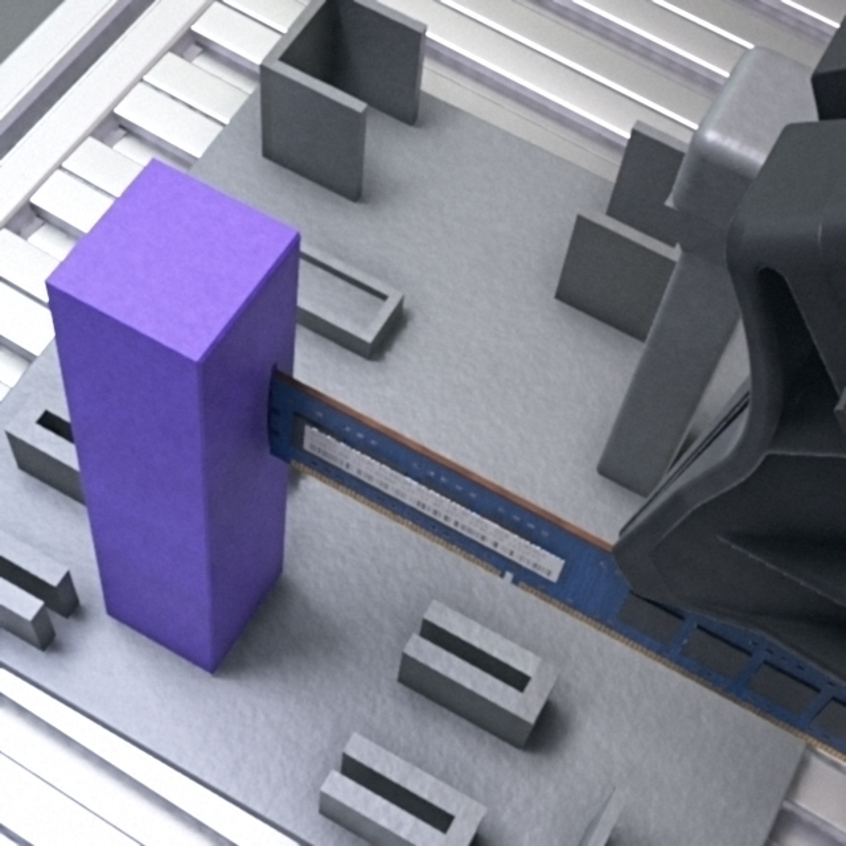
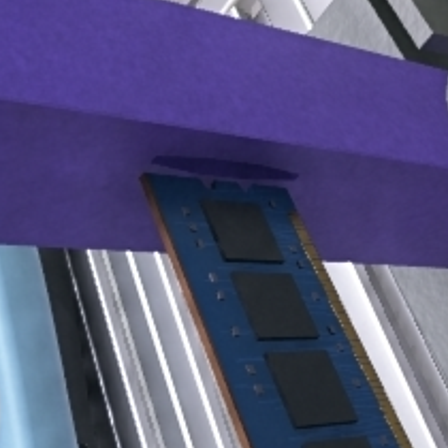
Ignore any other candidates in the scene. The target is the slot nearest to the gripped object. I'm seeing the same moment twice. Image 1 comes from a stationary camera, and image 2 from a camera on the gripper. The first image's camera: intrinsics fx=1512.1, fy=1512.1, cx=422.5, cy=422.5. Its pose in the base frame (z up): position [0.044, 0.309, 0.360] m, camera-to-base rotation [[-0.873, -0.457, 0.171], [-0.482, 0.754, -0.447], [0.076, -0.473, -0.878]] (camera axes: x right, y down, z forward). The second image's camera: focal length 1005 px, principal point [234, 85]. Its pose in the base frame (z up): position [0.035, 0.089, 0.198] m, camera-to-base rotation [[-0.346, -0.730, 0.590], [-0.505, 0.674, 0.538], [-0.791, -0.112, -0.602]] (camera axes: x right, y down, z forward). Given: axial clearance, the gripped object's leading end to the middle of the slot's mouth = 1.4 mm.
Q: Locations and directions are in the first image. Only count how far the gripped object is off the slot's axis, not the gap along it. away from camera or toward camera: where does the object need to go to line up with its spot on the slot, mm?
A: away from camera, 2.6 mm
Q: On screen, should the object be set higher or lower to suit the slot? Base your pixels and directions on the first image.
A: higher
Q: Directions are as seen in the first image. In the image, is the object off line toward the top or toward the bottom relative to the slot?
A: Toward the bottom
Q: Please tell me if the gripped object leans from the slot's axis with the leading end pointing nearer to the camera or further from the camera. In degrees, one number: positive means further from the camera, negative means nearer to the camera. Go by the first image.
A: -1
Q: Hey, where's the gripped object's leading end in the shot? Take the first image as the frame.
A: [272, 413]
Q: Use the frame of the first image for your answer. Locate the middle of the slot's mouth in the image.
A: [272, 407]
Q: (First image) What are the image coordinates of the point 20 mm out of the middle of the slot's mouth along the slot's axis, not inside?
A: [360, 453]
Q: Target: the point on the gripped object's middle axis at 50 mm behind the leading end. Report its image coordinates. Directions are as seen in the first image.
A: [498, 533]
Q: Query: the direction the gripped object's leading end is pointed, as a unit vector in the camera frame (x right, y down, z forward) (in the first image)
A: [-0.87, -0.46, 0.16]
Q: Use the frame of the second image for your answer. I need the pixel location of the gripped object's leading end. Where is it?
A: [216, 182]
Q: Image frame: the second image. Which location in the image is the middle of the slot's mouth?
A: [229, 169]
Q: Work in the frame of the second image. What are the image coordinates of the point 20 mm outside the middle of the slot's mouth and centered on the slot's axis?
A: [274, 271]
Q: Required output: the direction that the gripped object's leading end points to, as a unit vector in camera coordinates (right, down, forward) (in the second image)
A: [-0.35, -0.73, 0.59]
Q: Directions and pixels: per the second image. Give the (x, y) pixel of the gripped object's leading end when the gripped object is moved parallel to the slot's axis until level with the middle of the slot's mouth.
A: [213, 176]
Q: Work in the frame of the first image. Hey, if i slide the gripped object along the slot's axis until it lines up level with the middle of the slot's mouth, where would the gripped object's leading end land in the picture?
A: [267, 410]
